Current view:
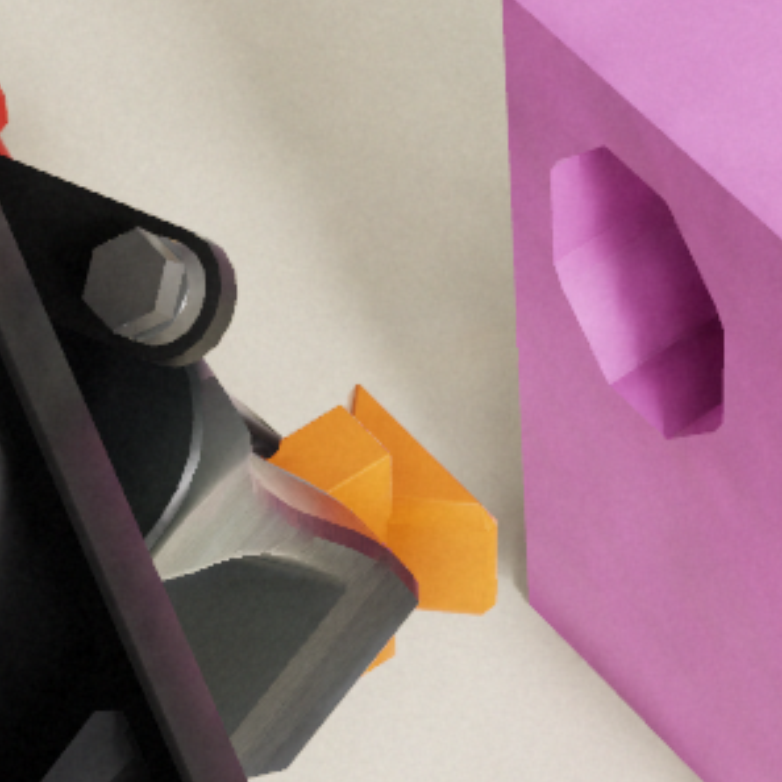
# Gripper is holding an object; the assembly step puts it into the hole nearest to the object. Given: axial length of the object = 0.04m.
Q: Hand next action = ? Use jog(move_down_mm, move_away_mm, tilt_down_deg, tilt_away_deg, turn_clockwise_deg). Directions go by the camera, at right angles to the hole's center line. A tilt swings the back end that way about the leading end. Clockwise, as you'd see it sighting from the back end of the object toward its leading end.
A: jog(-4.6, -7.1, 1, 2, 0)
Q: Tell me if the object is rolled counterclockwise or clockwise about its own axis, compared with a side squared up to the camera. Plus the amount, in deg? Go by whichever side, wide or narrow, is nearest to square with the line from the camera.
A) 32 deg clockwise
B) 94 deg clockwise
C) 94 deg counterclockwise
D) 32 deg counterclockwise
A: D
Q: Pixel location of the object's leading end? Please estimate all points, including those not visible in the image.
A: (429, 494)
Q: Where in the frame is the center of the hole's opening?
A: (636, 296)
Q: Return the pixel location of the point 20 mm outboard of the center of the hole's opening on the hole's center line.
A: (451, 414)
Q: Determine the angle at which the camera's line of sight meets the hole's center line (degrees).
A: 67
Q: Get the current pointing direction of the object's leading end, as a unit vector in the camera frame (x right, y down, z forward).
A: [0.80, -0.47, 0.37]
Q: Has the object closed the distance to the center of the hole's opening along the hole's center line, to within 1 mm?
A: no
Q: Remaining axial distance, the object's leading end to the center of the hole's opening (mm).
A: 22.8 mm
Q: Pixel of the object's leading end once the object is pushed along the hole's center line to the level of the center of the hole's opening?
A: (638, 359)
